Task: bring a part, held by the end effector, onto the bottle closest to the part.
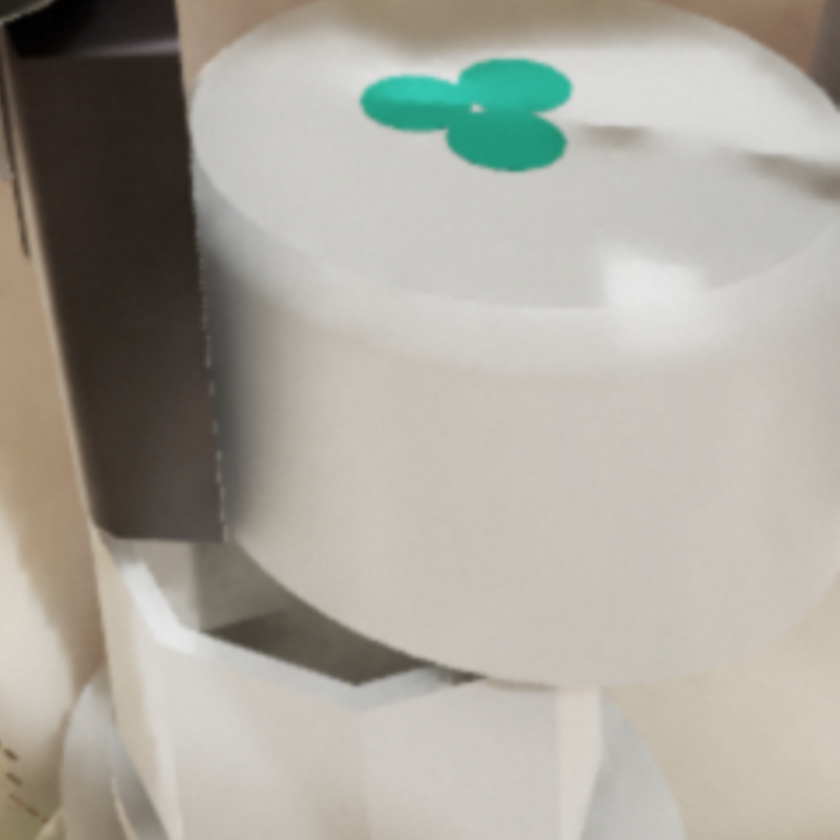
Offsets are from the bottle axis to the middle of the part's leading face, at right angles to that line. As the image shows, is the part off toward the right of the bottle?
Yes
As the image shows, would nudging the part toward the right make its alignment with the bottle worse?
Yes
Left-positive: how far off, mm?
-7.8 mm
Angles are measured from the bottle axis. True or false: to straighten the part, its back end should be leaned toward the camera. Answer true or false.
false
